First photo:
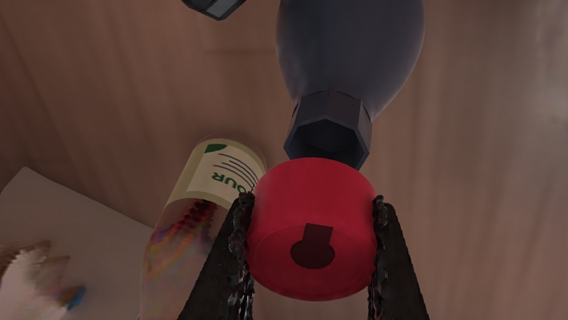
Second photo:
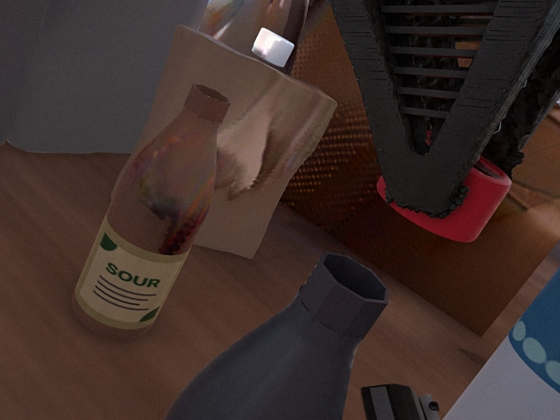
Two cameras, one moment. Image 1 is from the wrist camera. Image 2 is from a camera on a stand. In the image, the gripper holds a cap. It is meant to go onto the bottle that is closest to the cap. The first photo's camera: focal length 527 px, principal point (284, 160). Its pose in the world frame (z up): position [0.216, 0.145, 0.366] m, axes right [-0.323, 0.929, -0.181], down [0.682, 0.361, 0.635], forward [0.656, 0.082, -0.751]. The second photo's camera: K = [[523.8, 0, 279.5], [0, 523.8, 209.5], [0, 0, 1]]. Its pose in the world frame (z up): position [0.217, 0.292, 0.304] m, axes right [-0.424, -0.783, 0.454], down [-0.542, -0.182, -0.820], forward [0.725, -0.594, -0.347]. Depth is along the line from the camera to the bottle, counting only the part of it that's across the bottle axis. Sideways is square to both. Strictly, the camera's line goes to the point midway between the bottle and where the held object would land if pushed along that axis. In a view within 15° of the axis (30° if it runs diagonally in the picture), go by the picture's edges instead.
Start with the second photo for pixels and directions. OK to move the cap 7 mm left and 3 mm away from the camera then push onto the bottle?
No. Swing the cap's tail end 2° right and 4° away from the camera, pivoting on its leading end. Then make that move, and guide it straight on.
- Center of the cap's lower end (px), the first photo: (314, 203)
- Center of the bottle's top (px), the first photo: (325, 150)
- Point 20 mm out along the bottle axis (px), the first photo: (317, 195)
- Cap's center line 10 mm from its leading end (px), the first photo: (312, 233)
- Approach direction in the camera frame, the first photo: [0.18, -0.64, 0.75]
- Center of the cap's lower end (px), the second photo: (425, 210)
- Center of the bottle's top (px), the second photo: (355, 276)
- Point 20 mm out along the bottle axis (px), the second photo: (388, 225)
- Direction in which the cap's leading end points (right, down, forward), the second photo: [-0.39, 0.83, 0.41]
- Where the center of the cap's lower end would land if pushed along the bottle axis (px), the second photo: (371, 291)
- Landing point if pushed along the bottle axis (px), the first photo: (328, 132)
